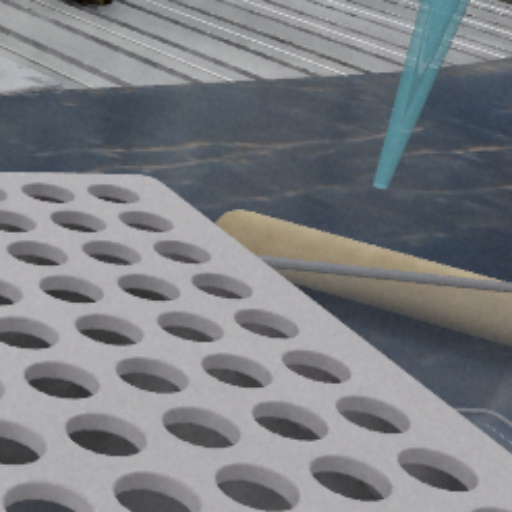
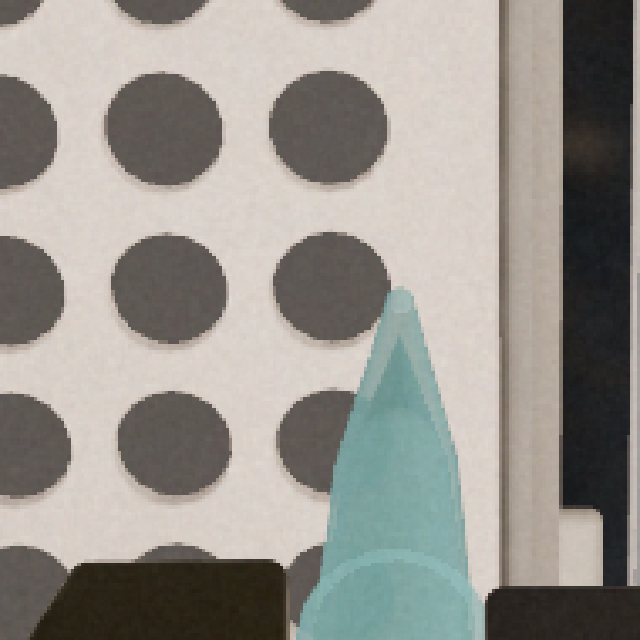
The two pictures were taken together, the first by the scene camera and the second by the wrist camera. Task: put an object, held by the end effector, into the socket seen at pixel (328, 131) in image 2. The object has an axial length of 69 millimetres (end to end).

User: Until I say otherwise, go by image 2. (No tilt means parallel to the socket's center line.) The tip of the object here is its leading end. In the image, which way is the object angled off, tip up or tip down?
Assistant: Tip up

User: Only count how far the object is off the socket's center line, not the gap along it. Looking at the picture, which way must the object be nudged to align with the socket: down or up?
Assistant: Up

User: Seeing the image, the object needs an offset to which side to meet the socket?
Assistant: The left

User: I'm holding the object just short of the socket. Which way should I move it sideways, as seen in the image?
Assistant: Left.

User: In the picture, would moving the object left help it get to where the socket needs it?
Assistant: Yes
